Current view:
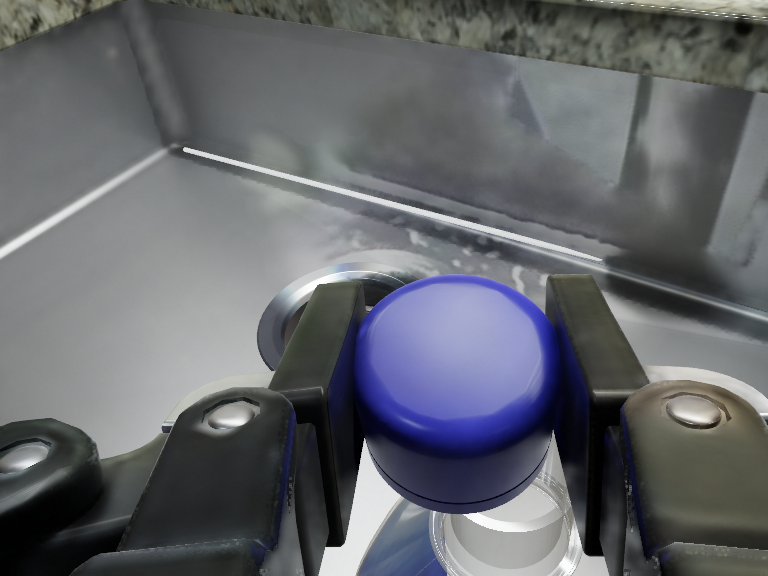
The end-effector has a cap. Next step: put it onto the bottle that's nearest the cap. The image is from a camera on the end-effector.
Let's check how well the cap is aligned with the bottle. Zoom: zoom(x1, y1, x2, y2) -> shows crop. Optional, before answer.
zoom(300, 176, 700, 576)
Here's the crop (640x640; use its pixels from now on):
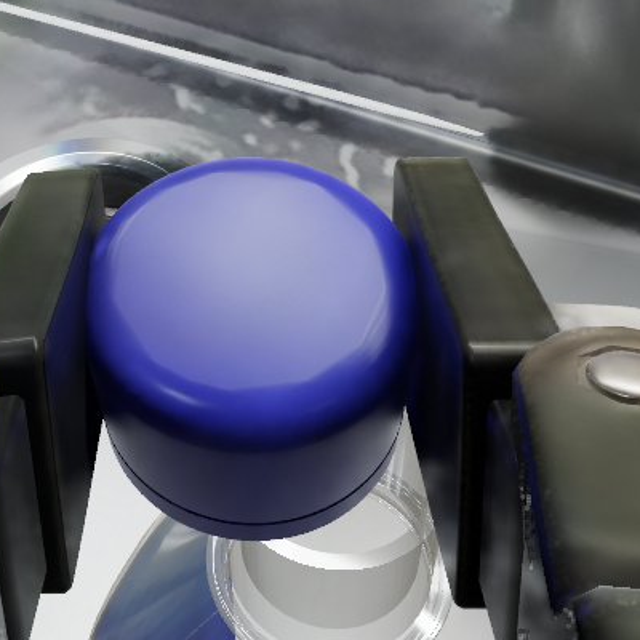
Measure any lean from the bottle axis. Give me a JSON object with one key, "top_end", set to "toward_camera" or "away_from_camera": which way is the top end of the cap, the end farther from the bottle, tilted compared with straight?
{"top_end": "toward_camera"}
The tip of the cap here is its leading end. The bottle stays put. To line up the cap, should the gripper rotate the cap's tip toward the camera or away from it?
Rotate the tip 8° toward the camera.
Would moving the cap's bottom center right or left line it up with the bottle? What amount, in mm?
right, 8.7 mm
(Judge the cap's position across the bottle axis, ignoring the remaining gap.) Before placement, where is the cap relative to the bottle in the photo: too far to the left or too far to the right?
It's too far to the left.
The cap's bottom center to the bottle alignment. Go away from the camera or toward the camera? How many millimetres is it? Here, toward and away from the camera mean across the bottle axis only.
away, 2.7 mm
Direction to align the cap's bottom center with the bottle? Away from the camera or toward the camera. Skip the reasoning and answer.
away
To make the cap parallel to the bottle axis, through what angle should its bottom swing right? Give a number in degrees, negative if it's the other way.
1
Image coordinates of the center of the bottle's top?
x=333, y=464
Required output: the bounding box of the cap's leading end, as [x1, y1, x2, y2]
[105, 277, 401, 542]
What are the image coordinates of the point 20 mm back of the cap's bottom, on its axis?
x=246, y=285
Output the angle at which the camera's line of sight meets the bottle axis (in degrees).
33°
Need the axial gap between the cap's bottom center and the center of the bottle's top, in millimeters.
15.5 mm
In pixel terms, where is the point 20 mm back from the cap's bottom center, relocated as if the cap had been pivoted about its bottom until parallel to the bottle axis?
x=243, y=261
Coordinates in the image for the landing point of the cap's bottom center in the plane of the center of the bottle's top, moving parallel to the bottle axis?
x=254, y=482
